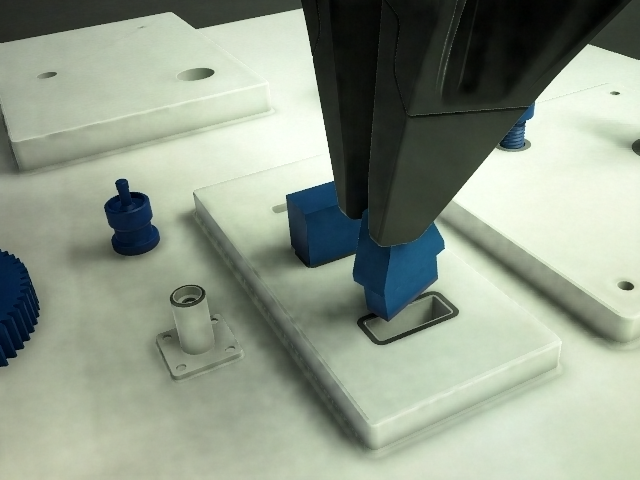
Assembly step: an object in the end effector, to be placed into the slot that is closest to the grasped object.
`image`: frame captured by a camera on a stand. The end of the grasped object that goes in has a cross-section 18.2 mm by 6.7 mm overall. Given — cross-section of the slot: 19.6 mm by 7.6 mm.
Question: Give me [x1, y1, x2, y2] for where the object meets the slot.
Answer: [330, 200, 500, 370]
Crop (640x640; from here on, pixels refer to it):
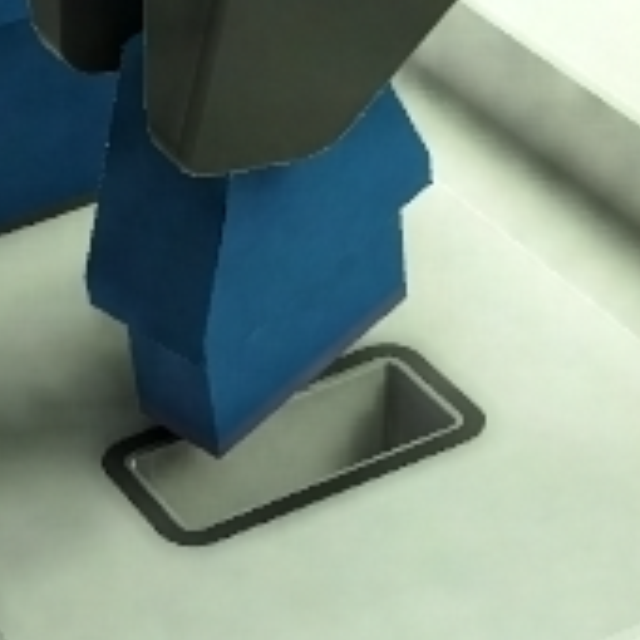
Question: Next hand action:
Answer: Swing the object's upper end 5° right and 7° farther from the camera, pivoting on its bottom. Twist it 16° clockwise, as seen from its upper end. Move the object 1 mm right and 5 mm closer to the camera. Then push it straight in.
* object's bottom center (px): (275, 353)
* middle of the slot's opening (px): (294, 439)
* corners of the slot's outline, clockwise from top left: (128, 458), (390, 358), (459, 420), (190, 528)
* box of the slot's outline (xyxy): [128, 358, 459, 528]
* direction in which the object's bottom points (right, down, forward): [0.16, 0.77, 0.62]
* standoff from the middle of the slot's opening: 3 mm
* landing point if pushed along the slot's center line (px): (275, 390)
